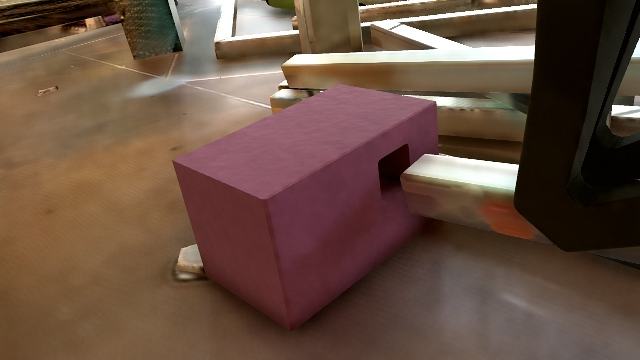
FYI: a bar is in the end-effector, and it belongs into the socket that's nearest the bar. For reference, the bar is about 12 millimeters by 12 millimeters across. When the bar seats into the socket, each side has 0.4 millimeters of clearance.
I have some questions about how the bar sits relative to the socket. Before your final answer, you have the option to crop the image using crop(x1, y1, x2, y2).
crop(320, 40, 550, 270)
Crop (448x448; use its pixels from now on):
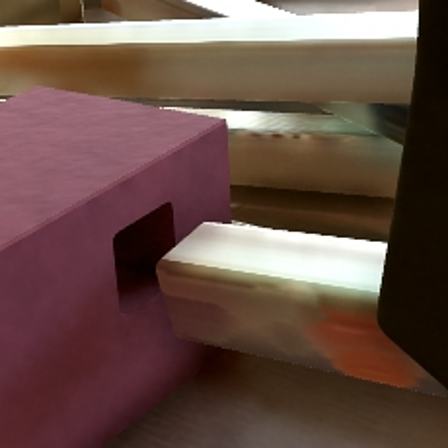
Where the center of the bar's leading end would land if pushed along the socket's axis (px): (154, 268)
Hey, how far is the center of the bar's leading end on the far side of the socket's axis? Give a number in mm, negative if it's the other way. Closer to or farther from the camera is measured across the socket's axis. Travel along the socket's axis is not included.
2.5
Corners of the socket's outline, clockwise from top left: (111, 235), (172, 198), (178, 280), (120, 319)
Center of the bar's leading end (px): (192, 279)
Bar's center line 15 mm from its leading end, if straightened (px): (290, 309)
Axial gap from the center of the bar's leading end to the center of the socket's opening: 6.4 mm
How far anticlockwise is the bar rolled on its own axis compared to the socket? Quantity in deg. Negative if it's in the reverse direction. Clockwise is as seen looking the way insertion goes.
7.2
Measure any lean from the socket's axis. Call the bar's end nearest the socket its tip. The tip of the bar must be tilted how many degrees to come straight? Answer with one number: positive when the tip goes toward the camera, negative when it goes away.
+4.8°
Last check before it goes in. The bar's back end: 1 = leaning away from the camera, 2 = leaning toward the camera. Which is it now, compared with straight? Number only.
2
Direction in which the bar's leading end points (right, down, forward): [-0.66, -0.13, 0.74]
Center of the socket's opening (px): (146, 258)
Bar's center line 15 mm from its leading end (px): (288, 296)
